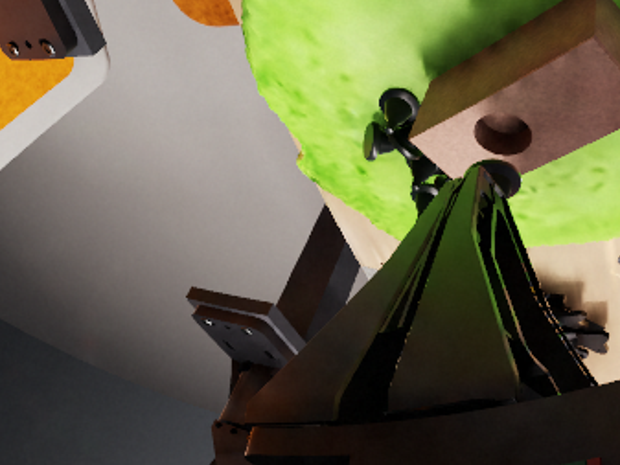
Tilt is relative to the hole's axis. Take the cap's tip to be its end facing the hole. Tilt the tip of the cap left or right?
Right
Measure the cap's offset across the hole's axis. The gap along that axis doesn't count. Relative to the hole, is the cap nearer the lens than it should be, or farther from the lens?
Nearer
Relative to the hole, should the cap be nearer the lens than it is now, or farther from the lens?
Farther
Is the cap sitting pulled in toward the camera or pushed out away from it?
Pulled in toward the camera, 4 mm.
